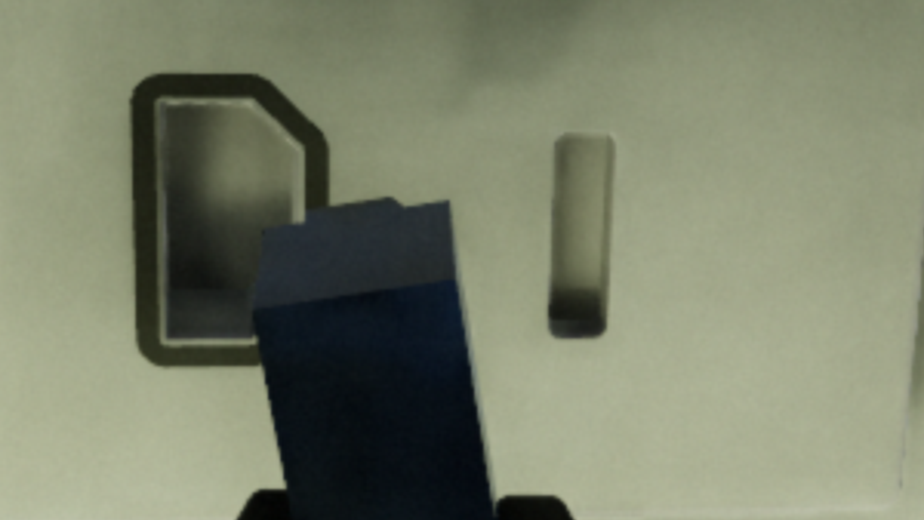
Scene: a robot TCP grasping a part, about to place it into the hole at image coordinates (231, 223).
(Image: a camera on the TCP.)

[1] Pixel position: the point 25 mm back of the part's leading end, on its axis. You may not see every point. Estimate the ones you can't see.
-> [382, 451]

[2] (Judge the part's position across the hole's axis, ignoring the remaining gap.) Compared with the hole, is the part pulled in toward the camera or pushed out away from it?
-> Pushed out

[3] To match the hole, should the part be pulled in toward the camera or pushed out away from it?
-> Pulled in

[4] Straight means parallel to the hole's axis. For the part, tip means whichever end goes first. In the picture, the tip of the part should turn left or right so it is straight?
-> left

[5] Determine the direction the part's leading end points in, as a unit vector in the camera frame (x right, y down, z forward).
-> [-0.05, -0.38, 0.92]

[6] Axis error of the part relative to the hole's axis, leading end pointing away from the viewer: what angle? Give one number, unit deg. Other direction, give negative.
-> 1

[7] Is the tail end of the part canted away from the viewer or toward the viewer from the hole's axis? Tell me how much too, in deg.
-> toward, 1°

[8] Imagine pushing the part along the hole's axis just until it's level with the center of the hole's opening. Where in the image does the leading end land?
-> [363, 225]

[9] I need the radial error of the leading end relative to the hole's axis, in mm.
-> 10 mm
